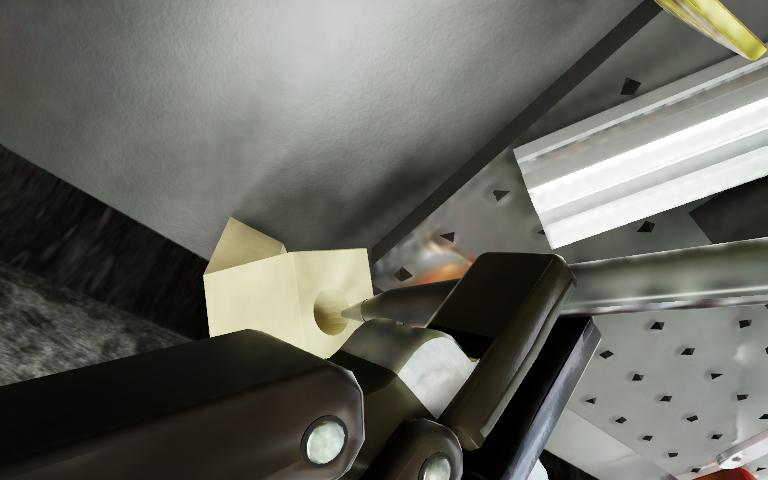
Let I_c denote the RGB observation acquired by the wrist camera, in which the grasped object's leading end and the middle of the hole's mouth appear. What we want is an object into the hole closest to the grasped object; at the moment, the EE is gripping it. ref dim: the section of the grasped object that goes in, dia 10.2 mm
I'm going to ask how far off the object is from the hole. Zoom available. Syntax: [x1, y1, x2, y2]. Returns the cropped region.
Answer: [250, 180, 480, 410]
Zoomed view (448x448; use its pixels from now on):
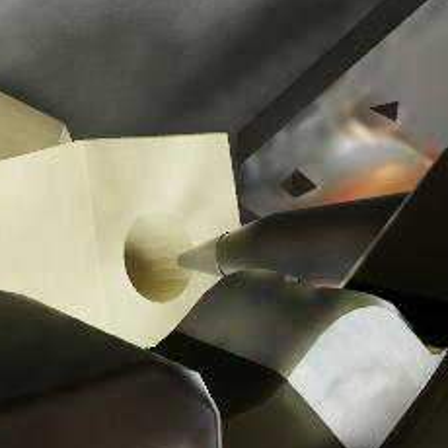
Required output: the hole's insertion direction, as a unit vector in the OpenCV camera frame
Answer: [-0.73, 0.18, 0.66]
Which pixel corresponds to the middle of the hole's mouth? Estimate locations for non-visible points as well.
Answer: (159, 255)
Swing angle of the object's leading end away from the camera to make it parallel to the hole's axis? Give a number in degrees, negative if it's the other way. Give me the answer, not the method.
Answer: 0
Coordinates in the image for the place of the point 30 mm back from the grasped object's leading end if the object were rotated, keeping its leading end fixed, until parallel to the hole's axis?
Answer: (349, 241)
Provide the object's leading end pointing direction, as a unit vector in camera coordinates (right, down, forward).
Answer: [-0.73, 0.17, 0.66]
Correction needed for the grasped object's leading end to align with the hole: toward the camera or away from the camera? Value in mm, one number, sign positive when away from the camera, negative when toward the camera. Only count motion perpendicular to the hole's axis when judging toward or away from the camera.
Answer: 2.2
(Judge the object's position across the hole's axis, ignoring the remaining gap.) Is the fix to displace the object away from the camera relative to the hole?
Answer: Yes
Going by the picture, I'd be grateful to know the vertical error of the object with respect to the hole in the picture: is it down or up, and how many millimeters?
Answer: Down, 1.1 mm
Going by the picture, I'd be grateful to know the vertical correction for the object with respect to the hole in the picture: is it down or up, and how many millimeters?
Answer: Up, 1.1 mm
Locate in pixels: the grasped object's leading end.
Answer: (182, 260)
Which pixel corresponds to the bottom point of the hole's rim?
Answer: (164, 303)
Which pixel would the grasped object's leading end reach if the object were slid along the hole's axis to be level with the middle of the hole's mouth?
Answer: (149, 264)
